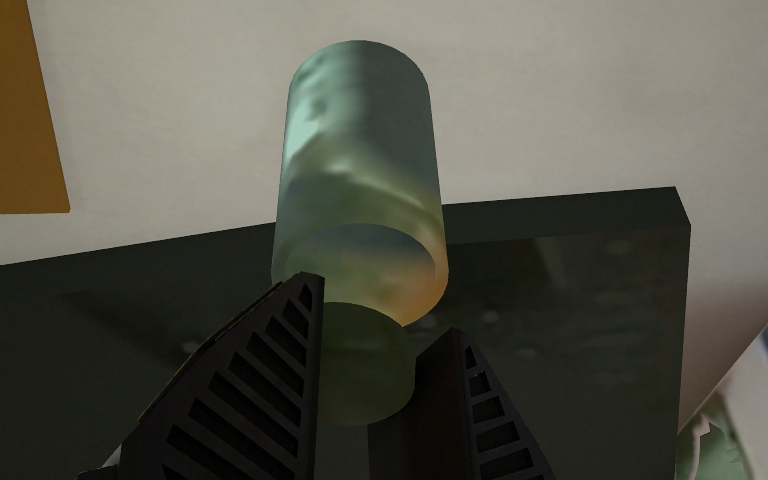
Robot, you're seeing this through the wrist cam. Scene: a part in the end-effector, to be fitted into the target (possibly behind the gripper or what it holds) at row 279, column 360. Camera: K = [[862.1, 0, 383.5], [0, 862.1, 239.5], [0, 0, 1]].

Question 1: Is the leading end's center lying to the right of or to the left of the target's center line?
Left
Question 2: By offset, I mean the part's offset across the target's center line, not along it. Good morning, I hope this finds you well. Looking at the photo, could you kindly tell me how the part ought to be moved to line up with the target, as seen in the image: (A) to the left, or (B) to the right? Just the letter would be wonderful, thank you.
B
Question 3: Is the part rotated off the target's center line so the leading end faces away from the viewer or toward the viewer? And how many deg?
Away, 1°
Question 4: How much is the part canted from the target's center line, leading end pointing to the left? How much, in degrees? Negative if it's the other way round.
-5
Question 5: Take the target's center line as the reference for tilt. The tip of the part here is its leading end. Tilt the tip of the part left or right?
Left
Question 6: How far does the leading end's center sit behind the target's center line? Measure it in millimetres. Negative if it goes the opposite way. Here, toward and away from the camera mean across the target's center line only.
-16.0
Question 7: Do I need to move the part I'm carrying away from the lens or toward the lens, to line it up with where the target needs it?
I need to move it away from the lens.
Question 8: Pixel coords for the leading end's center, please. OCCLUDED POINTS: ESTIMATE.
[341, 351]
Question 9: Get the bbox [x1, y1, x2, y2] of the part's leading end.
[267, 300, 416, 396]
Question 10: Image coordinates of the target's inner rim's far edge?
[359, 329]
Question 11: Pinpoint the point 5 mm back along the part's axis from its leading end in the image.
[338, 374]
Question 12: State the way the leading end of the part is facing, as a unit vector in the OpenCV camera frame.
[0.06, -0.68, 0.73]
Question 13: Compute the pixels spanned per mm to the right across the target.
4.7
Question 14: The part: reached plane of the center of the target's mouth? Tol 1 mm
No
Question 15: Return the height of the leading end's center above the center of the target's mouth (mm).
32.2 mm
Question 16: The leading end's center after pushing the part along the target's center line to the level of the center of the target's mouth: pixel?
[343, 224]
